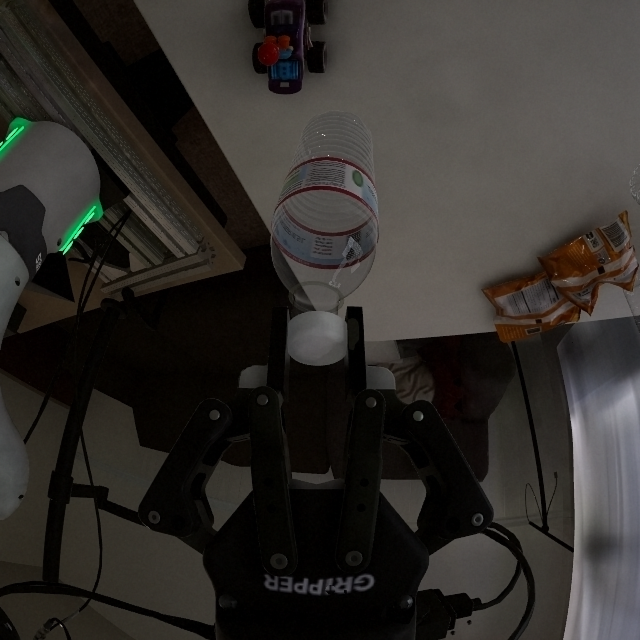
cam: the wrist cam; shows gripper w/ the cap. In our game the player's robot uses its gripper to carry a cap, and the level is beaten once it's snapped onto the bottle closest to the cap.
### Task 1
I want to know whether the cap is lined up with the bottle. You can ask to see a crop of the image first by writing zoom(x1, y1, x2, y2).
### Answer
zoom(260, 260, 380, 380)
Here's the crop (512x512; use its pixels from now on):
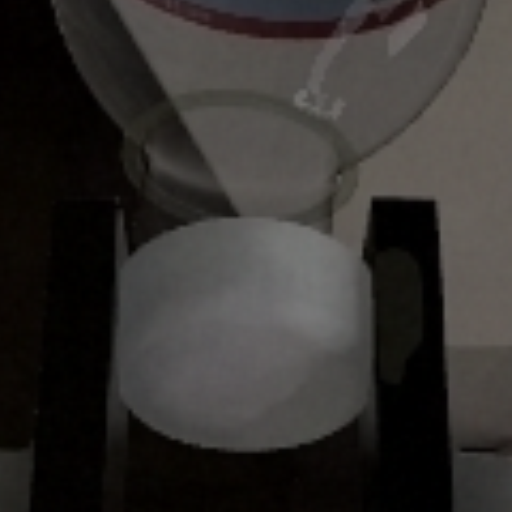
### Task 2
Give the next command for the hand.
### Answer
Swing the cap's tail end 5 deg to the left and 7 deg further from the camera, pivoting on its leading end. Move the cap 2 mm to the left and 3 mm further from the camera. Then slide it straight on.
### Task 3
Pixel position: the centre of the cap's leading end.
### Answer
x=246, y=298
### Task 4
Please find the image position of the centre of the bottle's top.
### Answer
x=230, y=241
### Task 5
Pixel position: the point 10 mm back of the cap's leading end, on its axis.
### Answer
x=244, y=376
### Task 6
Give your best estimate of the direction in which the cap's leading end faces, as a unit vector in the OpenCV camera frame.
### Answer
[0.01, -0.79, 0.61]
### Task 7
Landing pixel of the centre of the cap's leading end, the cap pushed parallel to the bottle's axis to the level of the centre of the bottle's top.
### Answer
x=254, y=229
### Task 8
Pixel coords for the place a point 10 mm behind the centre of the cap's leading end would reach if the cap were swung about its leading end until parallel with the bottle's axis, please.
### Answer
x=236, y=381
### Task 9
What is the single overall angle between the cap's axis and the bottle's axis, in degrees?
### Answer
8
